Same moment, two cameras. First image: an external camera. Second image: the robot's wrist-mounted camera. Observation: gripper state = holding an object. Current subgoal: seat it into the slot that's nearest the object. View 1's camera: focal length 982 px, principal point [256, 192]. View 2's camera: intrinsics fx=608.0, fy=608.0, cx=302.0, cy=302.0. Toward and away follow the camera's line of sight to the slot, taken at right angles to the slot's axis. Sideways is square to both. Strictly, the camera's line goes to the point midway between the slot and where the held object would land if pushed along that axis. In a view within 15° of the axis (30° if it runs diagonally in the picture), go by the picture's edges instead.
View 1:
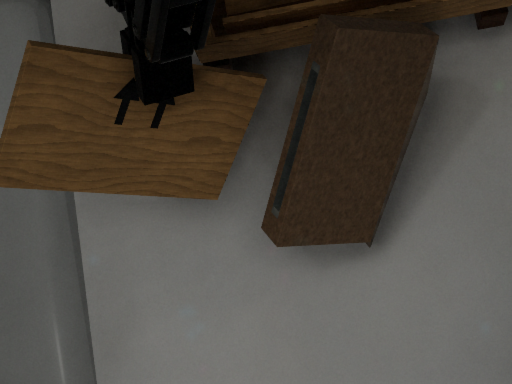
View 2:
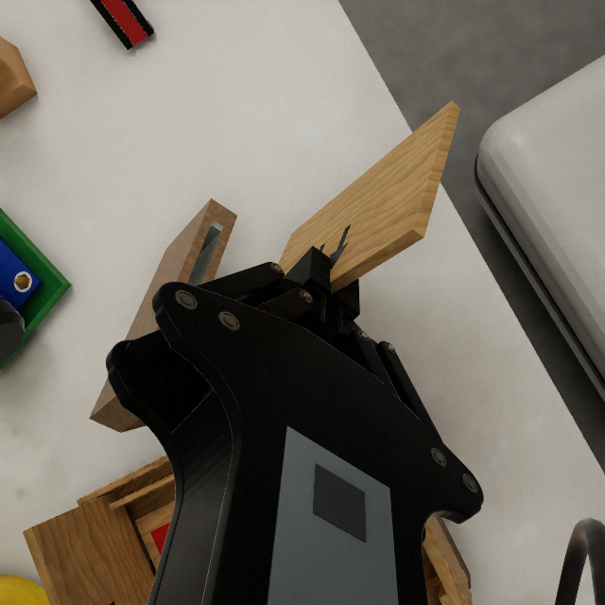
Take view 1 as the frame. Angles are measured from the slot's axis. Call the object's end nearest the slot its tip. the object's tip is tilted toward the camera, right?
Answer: no
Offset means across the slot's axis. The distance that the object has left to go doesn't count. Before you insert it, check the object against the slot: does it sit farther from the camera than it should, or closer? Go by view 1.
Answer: Farther
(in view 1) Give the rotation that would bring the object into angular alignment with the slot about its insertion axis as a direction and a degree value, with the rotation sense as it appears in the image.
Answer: anticlockwise 5 deg
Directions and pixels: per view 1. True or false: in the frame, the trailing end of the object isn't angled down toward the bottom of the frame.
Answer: True
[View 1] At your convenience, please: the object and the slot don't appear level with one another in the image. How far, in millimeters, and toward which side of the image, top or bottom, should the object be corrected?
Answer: Toward the bottom, 1.0 mm
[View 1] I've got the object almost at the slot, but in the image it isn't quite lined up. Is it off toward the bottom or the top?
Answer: top
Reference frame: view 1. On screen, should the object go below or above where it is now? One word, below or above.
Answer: below
